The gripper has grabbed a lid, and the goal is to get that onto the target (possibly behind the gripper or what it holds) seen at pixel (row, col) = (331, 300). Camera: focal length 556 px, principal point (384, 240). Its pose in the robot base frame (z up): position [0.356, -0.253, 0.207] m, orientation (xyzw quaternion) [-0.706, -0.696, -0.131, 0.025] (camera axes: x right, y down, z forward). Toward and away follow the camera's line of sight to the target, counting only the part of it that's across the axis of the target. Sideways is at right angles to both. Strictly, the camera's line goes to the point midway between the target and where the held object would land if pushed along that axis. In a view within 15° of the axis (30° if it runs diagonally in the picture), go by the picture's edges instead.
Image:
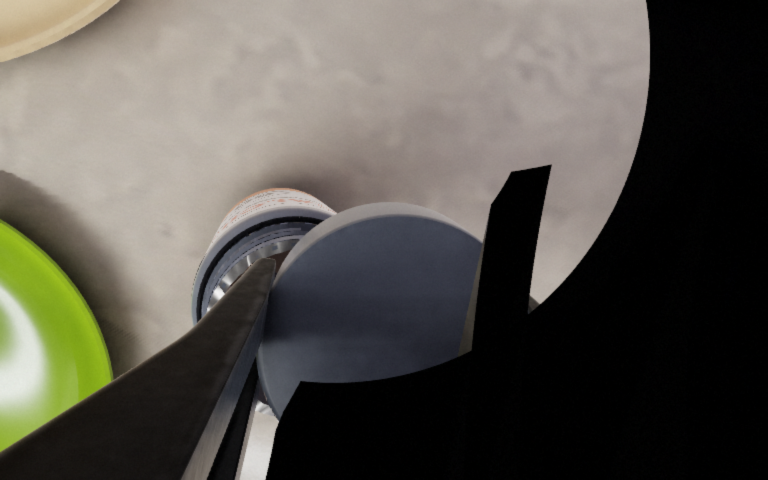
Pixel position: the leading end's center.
(387, 320)

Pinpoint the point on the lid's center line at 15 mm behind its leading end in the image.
(395, 347)

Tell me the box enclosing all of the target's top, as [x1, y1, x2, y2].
[202, 240, 391, 419]

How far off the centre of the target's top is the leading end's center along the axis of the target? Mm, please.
10.4 mm

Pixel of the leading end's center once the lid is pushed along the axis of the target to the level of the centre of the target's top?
(377, 307)

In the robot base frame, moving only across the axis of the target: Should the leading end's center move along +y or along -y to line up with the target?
-y

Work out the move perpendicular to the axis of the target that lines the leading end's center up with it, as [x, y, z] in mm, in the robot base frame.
[4.4, -17.1, 0.0]

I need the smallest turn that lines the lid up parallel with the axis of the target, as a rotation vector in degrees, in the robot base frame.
[-8, -1, 0]

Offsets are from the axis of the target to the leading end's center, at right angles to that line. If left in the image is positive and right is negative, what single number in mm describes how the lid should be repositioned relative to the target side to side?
+17.4 mm

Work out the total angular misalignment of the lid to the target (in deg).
8°
